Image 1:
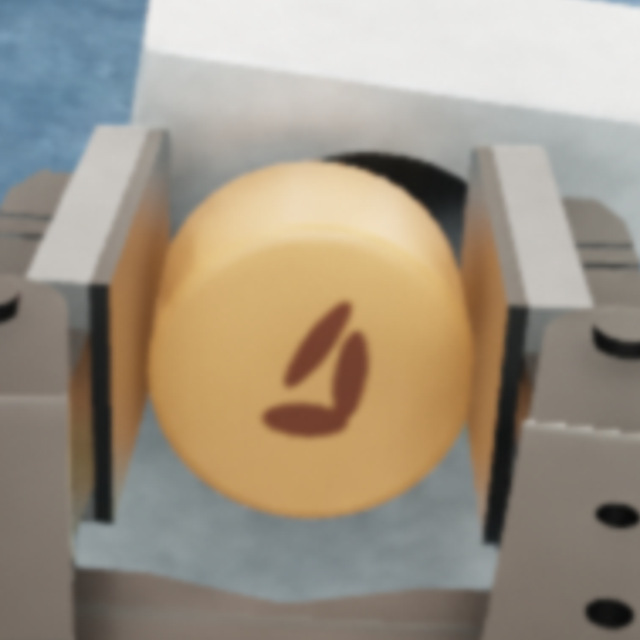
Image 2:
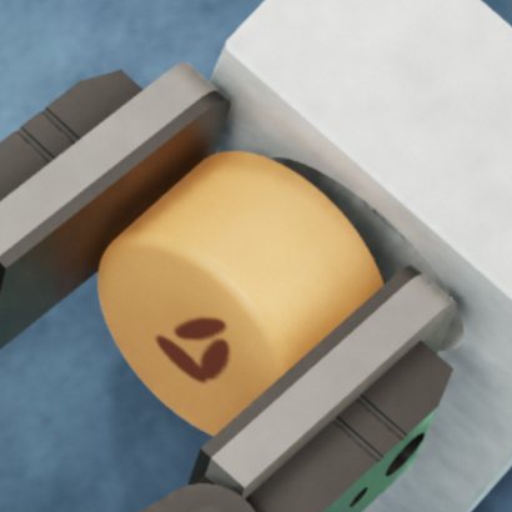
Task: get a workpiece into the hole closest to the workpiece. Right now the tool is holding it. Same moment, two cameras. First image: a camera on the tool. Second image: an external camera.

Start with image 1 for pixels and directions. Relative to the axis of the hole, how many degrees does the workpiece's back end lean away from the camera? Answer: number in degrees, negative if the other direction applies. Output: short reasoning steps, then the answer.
Leading end at (309, 304)
10 mm back along its center line: (311, 346)
If it were straight, that would be at (312, 370)
The difference has a component of 21.4 px toward the camera
At about 7.97 px/mm, that's 21.4 / 7.97 = 2.7 mm
Its back end leans asin(2.7 / 10) = 16° that way, so its leading end points away from the camera
=> -16
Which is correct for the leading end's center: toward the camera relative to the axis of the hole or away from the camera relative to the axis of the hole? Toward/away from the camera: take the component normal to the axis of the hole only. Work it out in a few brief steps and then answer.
Image 1: leading end at (309, 304), hole at (362, 279)
Image 2: leading end at (287, 257), hole at (359, 254)
Let g be the gap along the axis, d the offset away from image 1's camera, and s the offset to the right in image 1
s ≈ -5.5 mm
In image 1 it looks 2.1 mm out along the axis: 0.62 g + 0.79 d + 0.02 s = 2.1
In image 2 it looks 5.9 mm out along the axis: 0.95 g + 0.31 d - 0.1 s = 5.9
Solving: g = 6.3 mm, d = -2.2 mm
=> toward
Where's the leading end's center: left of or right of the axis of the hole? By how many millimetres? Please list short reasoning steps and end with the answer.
Leading end at (309, 304), hole at (362, 279)
Gap along the axis ≈ 6.4 mm
Pushed straight in, it lands at (308, 265)
Its miss has a component of 52.9 px left
Scale that way ≈ 9.69 px/mm
Offset = 52.9 / 9.69 = 5.5 mm
=> left, 5.5 mm
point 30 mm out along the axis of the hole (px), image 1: (377, 484)
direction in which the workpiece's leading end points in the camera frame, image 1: [-0.02, -0.26, 0.97]
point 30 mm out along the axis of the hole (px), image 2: (192, 435)
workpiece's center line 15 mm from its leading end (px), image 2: (206, 330)
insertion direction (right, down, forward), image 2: [0.66, -0.70, 0.29]
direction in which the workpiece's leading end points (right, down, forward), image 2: [0.64, -0.56, 0.52]
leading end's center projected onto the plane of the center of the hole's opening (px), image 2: (323, 220)
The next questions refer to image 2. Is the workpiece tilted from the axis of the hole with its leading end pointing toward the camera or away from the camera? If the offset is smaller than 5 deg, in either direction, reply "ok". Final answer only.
away
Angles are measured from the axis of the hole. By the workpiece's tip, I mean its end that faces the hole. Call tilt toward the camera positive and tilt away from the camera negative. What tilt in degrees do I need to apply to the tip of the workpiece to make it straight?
+15°
